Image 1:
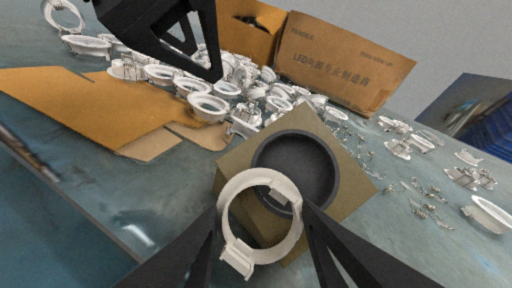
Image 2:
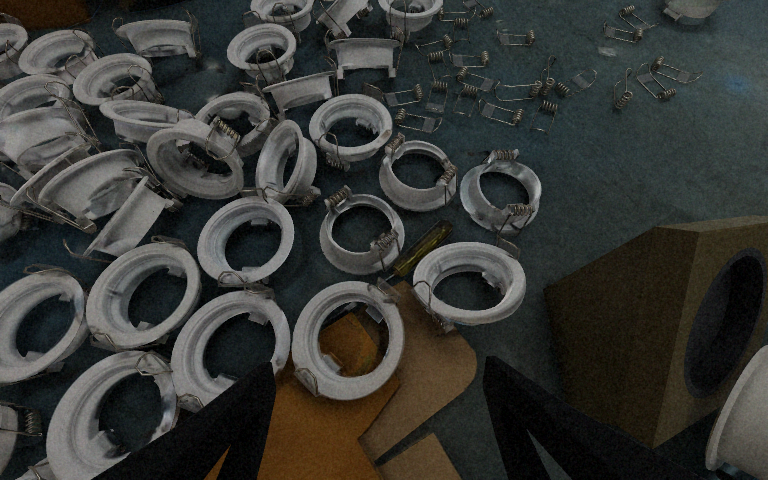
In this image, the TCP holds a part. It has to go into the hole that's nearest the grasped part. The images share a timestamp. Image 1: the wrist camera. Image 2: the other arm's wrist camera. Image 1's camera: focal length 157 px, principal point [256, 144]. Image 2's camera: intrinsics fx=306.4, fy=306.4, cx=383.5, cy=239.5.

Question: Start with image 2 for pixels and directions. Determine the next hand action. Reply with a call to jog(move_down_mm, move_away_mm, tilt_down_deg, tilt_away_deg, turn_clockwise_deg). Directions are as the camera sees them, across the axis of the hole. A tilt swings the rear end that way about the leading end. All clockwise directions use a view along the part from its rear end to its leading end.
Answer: jog(-32.5, -22.0, -1, -4, 0)
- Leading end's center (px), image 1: [260, 212]
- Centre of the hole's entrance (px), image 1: [294, 172]
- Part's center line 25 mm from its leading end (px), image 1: [261, 226]
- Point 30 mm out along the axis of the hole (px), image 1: [307, 170]
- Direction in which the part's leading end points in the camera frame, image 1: [0.00, 0.13, 0.99]
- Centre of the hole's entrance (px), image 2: [728, 325]
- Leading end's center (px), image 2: [736, 406]
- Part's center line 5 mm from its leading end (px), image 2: [752, 414]
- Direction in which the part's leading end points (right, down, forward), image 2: [-0.46, -0.23, 0.86]
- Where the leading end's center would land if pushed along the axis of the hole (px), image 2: [716, 397]
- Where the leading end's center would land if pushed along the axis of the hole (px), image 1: [259, 210]

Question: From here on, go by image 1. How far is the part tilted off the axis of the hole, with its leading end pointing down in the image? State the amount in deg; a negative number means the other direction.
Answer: -4
